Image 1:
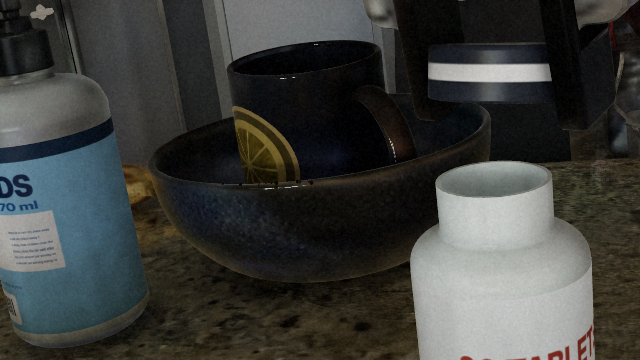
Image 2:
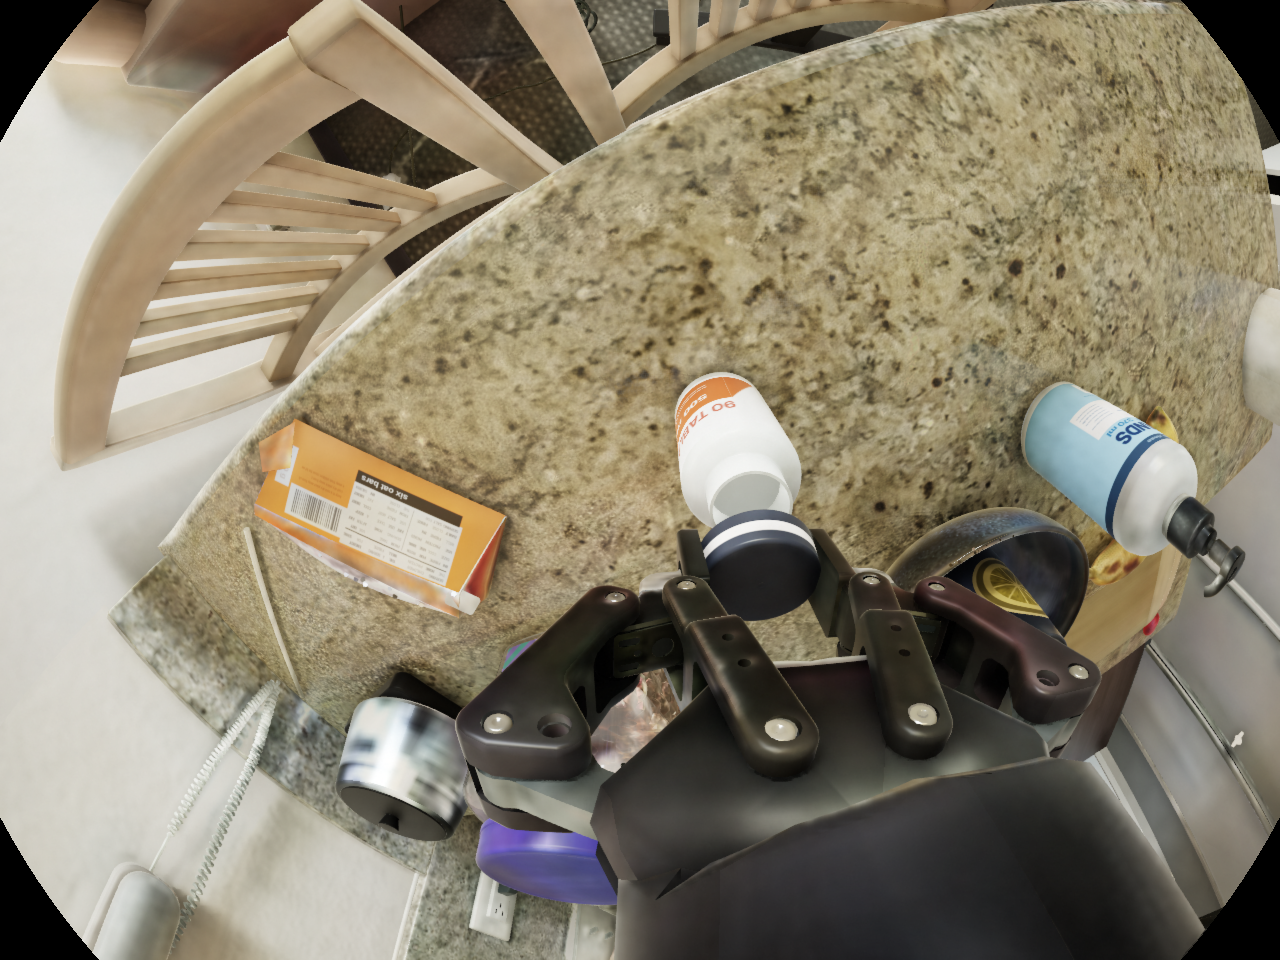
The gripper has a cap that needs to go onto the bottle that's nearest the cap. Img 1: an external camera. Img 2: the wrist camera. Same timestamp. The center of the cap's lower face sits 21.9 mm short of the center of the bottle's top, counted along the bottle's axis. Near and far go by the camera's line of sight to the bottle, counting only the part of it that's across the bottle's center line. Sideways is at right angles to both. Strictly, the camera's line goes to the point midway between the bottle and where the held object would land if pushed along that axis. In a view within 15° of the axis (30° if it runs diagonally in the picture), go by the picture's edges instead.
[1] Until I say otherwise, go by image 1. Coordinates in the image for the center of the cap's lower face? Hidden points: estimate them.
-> (501, 97)
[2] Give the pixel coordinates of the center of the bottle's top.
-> (492, 178)
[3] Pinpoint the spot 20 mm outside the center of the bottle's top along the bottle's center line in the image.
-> (487, 107)
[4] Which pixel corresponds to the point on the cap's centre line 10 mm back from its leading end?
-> (502, 60)
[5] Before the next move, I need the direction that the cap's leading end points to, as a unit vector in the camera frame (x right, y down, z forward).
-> [0.01, 0.98, 0.18]
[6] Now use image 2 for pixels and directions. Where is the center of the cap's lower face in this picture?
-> (755, 553)
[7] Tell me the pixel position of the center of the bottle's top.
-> (751, 509)
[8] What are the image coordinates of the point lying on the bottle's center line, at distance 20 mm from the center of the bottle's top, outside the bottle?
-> (761, 539)
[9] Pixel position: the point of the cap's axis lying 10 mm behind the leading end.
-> (759, 575)
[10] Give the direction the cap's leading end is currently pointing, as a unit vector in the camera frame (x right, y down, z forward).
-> [0.03, -0.60, 0.80]
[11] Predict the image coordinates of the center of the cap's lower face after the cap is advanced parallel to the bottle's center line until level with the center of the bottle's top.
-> (745, 519)
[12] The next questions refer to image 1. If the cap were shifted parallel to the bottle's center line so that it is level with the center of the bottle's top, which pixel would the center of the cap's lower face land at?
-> (506, 174)
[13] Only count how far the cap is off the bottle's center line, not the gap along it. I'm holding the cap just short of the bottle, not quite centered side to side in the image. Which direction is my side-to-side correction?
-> Leftward.
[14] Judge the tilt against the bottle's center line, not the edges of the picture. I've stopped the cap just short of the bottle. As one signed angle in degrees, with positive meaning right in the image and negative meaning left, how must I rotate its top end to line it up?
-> -5.2°
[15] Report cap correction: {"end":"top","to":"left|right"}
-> {"end":"top","to":"left"}
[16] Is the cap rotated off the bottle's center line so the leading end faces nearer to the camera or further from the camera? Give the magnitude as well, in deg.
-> nearer, 8.5 degrees
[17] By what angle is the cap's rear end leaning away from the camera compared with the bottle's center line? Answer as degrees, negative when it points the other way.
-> 8.5
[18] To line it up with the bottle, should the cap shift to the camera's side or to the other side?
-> the camera's side
